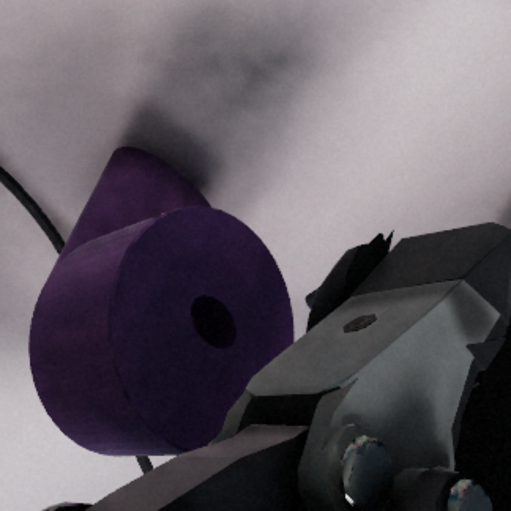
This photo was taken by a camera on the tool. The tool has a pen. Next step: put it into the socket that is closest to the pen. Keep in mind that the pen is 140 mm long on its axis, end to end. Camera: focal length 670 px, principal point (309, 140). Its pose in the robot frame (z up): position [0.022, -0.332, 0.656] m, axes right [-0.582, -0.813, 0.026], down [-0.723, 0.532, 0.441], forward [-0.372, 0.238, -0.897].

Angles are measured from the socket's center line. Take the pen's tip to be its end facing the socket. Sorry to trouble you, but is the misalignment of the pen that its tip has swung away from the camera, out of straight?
Yes
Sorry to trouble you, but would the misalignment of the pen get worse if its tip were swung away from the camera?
Yes
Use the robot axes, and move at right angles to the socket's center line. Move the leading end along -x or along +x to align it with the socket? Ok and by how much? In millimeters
6.6 mm +x
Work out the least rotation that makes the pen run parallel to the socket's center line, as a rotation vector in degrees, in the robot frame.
[4, -1, -2]
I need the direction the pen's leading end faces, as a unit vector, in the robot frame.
[-0.04, 0.87, -0.49]
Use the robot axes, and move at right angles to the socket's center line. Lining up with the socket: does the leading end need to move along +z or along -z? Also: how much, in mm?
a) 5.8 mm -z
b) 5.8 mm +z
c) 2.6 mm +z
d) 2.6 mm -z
b
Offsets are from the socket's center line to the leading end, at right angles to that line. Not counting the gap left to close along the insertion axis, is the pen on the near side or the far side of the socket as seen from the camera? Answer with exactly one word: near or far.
far
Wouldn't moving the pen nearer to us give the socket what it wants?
Yes
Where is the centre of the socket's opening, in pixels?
(214, 322)
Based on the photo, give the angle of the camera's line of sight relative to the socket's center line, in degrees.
41.6
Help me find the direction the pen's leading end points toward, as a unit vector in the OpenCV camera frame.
[-0.70, 0.28, 0.66]
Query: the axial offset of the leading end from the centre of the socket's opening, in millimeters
22.0
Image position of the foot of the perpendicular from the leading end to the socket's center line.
(284, 308)
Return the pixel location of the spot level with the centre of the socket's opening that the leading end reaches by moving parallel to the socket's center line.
(243, 317)
